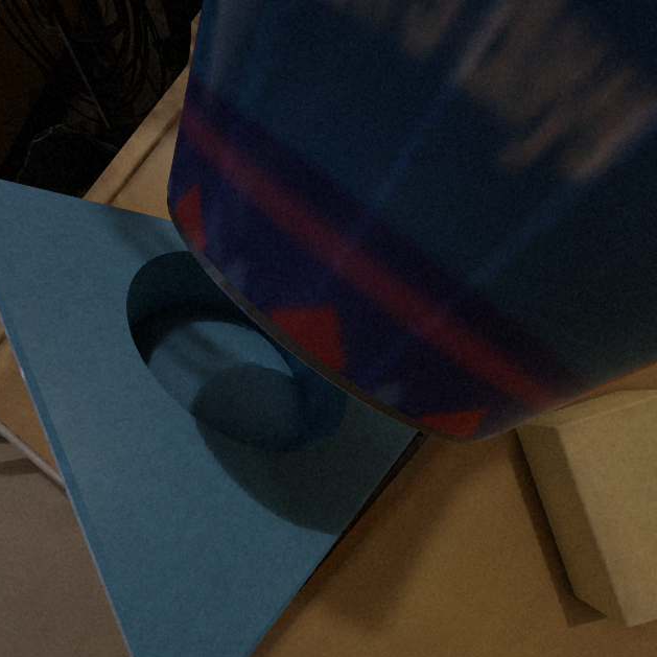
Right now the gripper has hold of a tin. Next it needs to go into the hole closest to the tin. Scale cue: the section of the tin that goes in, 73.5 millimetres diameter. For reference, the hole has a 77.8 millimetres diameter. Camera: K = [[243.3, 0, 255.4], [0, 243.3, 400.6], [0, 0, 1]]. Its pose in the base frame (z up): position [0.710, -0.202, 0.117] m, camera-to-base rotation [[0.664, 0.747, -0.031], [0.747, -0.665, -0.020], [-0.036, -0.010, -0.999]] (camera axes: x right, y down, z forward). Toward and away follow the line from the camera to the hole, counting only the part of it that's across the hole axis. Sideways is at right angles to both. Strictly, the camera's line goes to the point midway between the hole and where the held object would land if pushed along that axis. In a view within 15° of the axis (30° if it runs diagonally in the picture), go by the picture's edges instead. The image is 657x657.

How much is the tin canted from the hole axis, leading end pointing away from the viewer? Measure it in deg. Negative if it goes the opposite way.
-5.9

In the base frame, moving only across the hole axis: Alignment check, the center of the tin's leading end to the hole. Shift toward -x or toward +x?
-x

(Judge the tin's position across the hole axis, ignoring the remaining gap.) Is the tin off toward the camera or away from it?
toward

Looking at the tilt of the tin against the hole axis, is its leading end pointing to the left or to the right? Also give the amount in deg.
right, 5.7°

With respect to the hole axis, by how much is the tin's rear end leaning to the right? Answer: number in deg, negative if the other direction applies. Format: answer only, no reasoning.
-5.7

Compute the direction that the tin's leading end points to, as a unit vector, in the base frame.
[0.12, -0.75, -0.65]

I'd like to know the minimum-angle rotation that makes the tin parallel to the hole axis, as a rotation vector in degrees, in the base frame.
[5, 5, -5]

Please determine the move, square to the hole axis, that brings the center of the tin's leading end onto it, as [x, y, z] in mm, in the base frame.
[-10.8, 5.9, -5.8]
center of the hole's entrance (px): [259, 337]
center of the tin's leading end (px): [341, 294]
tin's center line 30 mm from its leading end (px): [494, 99]
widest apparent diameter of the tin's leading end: 395 px
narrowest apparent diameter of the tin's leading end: 108 px
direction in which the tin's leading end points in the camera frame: [-0.46, 0.60, 0.66]
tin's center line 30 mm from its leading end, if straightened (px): [519, 108]
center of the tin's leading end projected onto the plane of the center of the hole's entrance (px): [268, 371]
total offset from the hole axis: 13.6 mm
